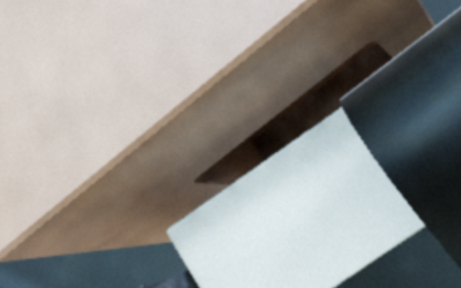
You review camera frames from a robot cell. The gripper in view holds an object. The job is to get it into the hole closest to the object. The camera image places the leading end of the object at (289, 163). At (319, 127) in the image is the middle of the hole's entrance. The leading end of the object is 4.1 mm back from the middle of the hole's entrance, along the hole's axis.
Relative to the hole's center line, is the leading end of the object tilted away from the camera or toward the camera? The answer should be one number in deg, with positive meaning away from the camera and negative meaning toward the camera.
-7
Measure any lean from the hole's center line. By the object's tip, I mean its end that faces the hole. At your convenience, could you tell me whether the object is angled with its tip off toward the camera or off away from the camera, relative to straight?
Toward
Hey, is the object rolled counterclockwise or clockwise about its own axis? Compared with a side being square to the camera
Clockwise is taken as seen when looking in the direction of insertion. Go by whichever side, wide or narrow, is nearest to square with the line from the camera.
Counterclockwise
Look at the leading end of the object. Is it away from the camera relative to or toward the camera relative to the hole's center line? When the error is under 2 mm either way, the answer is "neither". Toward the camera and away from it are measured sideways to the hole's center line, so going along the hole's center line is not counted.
Toward
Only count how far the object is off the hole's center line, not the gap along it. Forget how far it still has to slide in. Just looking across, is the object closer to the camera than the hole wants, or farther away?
closer
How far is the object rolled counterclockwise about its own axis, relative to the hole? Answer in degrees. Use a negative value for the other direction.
-6
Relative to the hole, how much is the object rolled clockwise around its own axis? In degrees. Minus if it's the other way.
6
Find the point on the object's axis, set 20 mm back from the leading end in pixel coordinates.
(351, 258)
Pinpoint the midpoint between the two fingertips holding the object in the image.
(322, 198)
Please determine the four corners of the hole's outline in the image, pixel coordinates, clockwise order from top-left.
(190, 182), (373, 38), (419, 83), (282, 187)
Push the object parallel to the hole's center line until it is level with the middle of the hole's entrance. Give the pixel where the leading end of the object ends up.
(277, 145)
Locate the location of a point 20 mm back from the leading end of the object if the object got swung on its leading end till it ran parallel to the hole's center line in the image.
(350, 258)
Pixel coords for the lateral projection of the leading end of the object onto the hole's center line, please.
(330, 144)
